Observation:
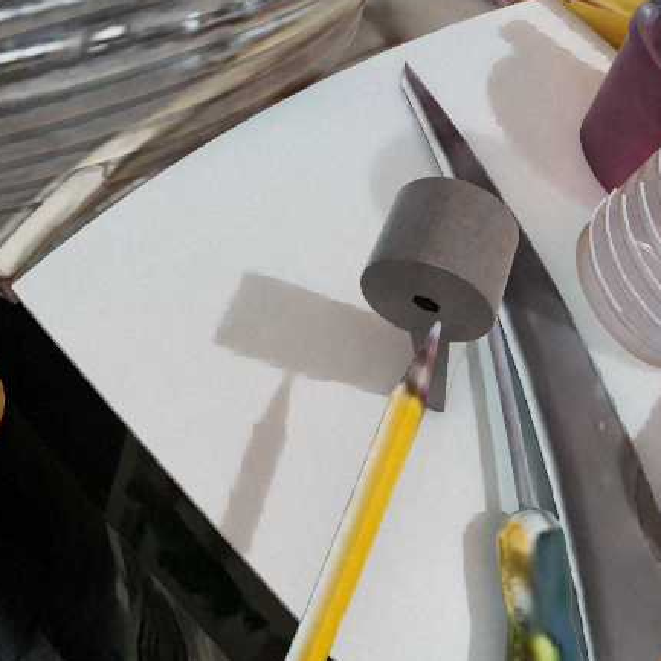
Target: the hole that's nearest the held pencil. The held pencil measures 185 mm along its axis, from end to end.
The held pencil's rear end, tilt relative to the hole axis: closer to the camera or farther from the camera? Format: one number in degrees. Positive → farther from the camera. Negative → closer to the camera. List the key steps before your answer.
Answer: If it were straight, the held pencil would be seen about 59° from end-on
It's seen about 65° from end-on
Its rear end leans 65 - 59 = 6° farther from the camera, so its leading end points closer to the camera
Answer: 6
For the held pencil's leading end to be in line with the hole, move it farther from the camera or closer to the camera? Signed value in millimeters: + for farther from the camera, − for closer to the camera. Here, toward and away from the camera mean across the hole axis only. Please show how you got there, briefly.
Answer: Leading end at (438, 321), hole at (426, 304)
Gap along the axis ≈ 0.8 mm
Pushed straight in, it lands at (439, 319)
Its miss has a component of 10.0 px farther from the camera
Scale that way ≈ 1.79 px/mm
Offset = 10.0 / 1.79 = 5.6 mm
Answer: -5.6
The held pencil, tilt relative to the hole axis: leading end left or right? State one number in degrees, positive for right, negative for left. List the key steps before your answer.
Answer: Leading end at (438, 321)
50 mm back along its center line: (377, 479)
If it were straight, that would be at (384, 477)
The difference has a component of 5.5 px left
At about 3.76 px/mm, that's 5.5 / 3.76 = 1.5 mm
Its rear end leans asin(1.5 / 50) = 2° that way, so its leading end points right
Answer: 2
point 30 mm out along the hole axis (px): (394, 394)
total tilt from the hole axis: 7 degrees
